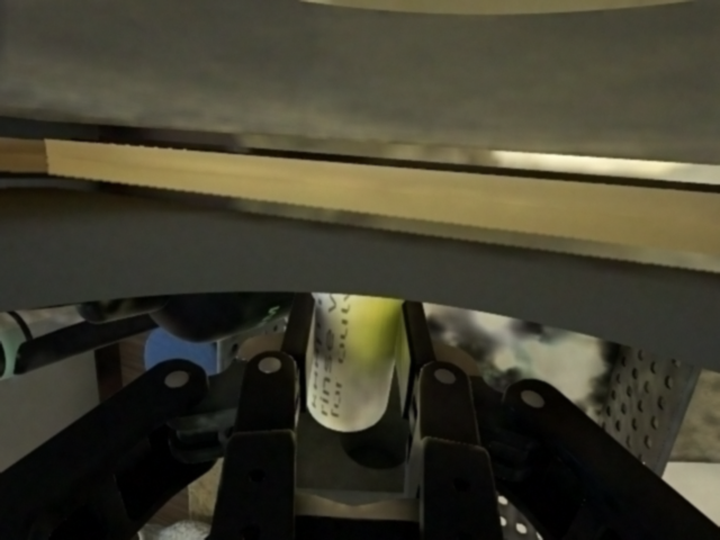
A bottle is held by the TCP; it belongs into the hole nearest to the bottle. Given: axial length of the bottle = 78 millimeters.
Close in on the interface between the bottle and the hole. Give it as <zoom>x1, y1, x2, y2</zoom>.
<zoom>220, 280, 480, 540</zoom>
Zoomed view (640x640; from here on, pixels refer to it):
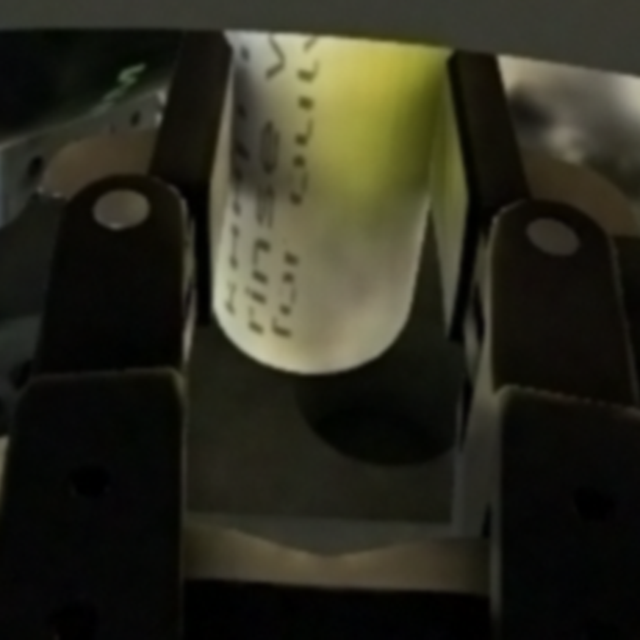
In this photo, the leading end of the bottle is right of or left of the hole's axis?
Left
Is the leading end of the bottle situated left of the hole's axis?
Yes
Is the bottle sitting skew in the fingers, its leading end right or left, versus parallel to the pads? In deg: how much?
0°
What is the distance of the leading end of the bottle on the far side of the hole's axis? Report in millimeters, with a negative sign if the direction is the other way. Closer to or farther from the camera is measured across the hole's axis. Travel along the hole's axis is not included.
-3.6
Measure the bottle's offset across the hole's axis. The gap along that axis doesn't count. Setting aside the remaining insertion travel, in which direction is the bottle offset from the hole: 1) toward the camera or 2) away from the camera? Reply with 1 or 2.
1
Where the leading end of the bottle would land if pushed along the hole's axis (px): (303, 387)
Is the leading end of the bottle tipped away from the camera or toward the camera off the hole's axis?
Toward
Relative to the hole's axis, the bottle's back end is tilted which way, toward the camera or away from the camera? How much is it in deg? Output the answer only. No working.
Away, 4°
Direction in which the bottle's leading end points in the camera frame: [-0.08, 0.87, 0.48]
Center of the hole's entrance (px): (386, 380)
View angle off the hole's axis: 35°
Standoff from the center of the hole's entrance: 21.7 mm
